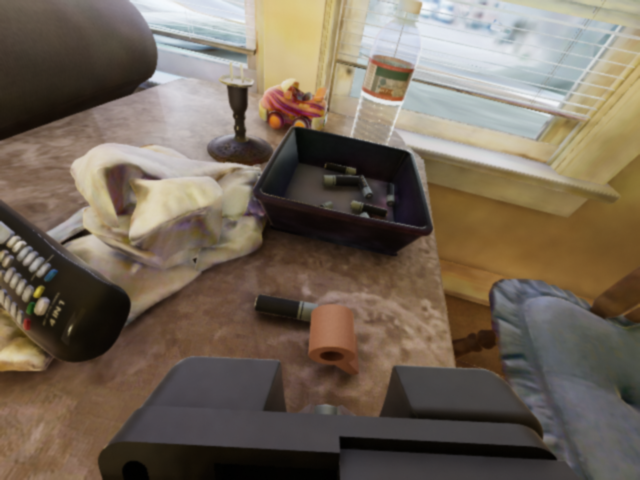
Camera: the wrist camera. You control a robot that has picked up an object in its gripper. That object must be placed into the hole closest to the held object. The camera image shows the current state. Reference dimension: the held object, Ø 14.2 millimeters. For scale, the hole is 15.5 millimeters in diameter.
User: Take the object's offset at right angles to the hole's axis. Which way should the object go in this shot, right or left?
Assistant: It should go right.
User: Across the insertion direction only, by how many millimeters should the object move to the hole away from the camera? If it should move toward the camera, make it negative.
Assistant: -4.7 mm
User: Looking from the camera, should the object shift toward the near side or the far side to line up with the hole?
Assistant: Near side
